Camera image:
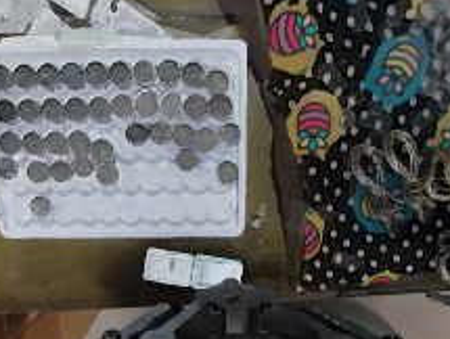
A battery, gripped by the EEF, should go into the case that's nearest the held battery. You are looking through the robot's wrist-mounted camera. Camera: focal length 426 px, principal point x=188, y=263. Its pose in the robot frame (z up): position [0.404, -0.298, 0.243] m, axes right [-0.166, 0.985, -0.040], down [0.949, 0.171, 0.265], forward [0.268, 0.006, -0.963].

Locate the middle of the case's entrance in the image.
x=216, y=276

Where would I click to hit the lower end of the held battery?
x=230, y=285

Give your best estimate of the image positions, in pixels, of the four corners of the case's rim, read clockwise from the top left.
x=197, y=259, x=240, y=267, x=235, y=292, x=193, y=285

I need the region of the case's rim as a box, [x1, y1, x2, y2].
[193, 259, 240, 292]

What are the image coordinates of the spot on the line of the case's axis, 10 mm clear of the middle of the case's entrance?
x=217, y=281

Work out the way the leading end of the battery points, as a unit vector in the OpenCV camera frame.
[0.05, -0.39, 0.92]

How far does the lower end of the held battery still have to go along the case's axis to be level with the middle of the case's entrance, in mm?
Hard to tell from this far: probably 0 to 23 mm. A closer look would settle it.

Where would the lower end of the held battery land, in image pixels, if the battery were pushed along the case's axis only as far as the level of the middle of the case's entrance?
x=229, y=279

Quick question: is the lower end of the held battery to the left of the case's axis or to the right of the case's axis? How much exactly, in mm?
Right, 7 mm

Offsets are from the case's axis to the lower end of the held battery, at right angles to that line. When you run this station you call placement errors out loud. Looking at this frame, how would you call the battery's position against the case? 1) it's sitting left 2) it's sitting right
2

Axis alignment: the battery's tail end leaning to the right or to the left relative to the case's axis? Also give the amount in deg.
Unclear from this view: probably between 27° left and 55° right. I'd look again from closer, or from another side.

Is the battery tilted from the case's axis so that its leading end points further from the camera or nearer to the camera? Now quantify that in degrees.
Hard to tell from this view: somewhere between 32° nearer and 51° further. A closer look or another angle would help.

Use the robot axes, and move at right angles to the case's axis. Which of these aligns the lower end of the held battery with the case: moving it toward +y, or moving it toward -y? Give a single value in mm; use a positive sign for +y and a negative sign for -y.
-7

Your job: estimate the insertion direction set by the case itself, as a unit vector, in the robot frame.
[0.00, 0.00, -1.00]

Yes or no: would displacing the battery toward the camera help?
Yes
